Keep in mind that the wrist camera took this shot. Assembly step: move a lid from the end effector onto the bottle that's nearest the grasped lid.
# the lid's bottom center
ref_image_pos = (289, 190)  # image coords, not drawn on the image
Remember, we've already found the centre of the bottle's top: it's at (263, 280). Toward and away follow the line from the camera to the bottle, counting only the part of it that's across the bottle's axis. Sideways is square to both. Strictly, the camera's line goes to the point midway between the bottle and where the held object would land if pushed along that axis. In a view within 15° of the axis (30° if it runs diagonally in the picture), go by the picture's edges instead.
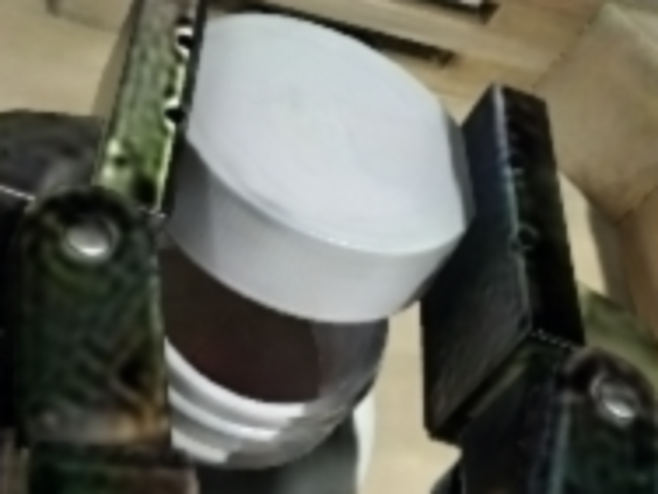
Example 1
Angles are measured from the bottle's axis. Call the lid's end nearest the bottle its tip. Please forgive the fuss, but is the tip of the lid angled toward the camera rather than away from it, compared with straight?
Yes
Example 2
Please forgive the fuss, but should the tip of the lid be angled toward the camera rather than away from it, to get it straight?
No
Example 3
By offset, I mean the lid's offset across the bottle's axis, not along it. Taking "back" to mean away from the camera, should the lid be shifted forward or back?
forward
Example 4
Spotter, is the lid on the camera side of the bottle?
No
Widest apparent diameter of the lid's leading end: 334 px
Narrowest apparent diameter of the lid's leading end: 207 px
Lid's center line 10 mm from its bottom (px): (322, 130)
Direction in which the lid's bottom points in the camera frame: [-0.38, 0.76, 0.54]
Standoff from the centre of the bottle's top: 1.11 cm
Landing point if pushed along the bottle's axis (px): (254, 238)
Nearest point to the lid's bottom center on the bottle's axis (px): (298, 234)
